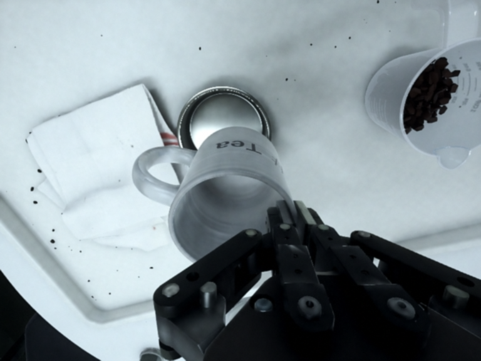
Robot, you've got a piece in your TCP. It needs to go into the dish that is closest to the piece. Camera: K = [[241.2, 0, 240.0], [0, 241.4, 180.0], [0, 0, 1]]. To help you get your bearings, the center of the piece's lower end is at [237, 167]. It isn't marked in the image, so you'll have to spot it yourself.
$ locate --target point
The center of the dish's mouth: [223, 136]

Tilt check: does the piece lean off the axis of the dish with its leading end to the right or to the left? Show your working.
Leading end at [237, 167]
50 mm back along its center line: [235, 193]
If it were straight, that would be at [234, 190]
The difference has a component of 1.9 px to the right
At about 1.26 px/mm, that's 1.9 / 1.26 = 1.5 mm
Its rear end leans asin(1.5 / 50) = 2° that way, so its leading end points to the left
Final answer: left
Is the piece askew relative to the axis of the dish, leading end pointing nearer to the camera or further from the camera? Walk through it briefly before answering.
If it were straight, the piece would be seen about 22° from end-on
It's seen about 24° from end-on
Its rear end leans 24 - 22 = 2° further from the camera, so its leading end points nearer to the camera
Final answer: nearer
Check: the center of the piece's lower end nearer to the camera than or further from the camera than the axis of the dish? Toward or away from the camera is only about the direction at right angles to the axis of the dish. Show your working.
Leading end at [237, 167], dish at [223, 136]
Gap along the axis ≈ 25.9 mm
Pushed straight in, it lands at [238, 158]
Its miss has a component of 17.5 px further from the camera
Scale that way ≈ 0.91 px/mm
Offset = 17.5 / 0.91 = 19.2 mm
Final answer: further
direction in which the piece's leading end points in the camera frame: [0.02, -0.46, 0.89]
